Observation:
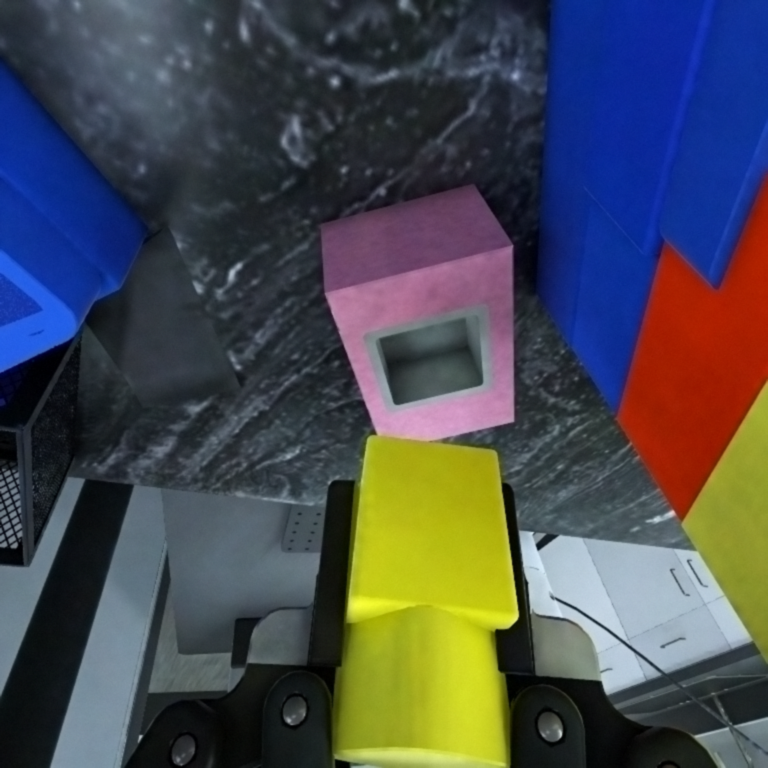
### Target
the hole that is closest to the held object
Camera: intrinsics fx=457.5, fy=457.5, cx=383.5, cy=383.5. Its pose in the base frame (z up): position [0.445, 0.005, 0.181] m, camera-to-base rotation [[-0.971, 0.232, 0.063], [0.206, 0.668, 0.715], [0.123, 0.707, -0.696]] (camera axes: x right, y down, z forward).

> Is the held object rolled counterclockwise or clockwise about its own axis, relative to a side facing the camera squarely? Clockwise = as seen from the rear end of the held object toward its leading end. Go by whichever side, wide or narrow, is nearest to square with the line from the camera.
clockwise
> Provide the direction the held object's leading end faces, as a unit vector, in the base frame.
[-0.18, 0.04, -0.98]
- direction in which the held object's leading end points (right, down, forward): [0.07, -0.71, 0.70]
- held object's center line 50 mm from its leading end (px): (420, 706)
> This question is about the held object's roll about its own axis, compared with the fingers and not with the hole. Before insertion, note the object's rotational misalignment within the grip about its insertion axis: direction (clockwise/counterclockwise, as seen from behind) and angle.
Clockwise, 9°
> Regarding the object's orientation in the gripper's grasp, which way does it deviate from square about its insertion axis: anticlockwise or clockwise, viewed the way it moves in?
Clockwise
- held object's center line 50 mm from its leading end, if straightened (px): (470, 704)
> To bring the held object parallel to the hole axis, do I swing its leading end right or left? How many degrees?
left, 11°
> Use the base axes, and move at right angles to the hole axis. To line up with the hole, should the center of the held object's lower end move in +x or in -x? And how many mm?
-x, 12.0 mm
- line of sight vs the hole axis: 45°
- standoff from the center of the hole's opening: 53.2 mm
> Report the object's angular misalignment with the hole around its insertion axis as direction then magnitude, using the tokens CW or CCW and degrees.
CW 19
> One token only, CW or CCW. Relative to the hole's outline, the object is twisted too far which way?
CW
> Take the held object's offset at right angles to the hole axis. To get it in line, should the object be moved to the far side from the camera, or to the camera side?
To the far side from the camera, 12.8 mm.
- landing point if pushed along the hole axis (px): (394, 346)
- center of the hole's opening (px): (432, 363)
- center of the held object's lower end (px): (422, 477)
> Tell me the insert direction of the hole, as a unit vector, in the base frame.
[0.00, 0.00, -1.00]
